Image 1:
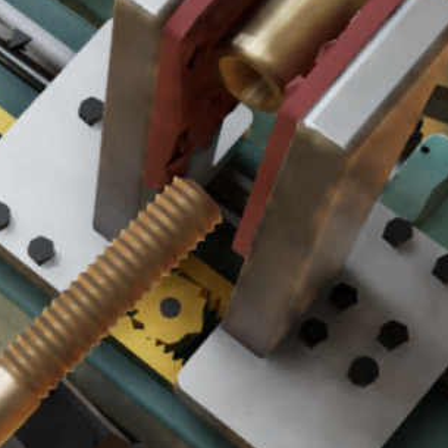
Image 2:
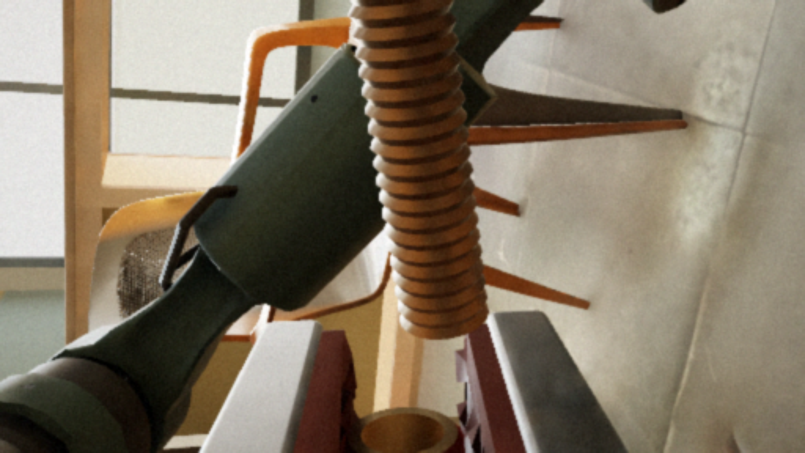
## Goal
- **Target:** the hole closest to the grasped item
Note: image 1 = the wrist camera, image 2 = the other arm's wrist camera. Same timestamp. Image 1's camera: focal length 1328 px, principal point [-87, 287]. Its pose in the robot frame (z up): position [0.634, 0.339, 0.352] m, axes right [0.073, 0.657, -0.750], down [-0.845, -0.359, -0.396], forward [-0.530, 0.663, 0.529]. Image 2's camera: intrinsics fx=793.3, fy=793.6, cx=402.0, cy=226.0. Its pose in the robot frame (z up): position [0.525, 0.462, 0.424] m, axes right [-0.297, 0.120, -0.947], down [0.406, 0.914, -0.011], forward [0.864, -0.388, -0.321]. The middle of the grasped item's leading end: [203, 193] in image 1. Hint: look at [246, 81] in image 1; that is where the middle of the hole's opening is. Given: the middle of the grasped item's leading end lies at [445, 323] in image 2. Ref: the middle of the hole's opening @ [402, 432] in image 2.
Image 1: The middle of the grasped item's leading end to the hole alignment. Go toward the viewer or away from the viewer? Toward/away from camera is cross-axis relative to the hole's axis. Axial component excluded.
toward

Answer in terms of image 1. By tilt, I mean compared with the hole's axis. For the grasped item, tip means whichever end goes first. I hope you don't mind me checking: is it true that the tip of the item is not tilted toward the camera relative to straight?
No

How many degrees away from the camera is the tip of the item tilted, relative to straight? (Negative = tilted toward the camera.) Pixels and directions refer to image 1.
-13°

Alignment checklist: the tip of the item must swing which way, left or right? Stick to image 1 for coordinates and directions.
left

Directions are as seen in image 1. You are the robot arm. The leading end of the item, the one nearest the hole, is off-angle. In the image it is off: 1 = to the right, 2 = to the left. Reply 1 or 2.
1

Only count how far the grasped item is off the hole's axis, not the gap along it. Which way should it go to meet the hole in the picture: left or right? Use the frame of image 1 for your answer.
Left

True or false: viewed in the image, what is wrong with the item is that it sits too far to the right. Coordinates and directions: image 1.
True
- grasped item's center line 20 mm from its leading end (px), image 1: [58, 338]
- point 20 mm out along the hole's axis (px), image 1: [113, 231]
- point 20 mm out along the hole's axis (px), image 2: [390, 183]
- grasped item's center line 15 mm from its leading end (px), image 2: [417, 124]
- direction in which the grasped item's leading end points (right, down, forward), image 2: [0.14, 0.89, 0.43]
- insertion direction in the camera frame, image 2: [0.04, 0.97, 0.24]
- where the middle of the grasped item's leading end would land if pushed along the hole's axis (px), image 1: [270, 117]

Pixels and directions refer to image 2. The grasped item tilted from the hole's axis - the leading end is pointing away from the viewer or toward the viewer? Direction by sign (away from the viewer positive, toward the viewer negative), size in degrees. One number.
12

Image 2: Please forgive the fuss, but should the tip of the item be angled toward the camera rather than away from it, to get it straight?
Yes

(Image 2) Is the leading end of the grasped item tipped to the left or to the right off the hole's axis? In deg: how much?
right, 6 degrees
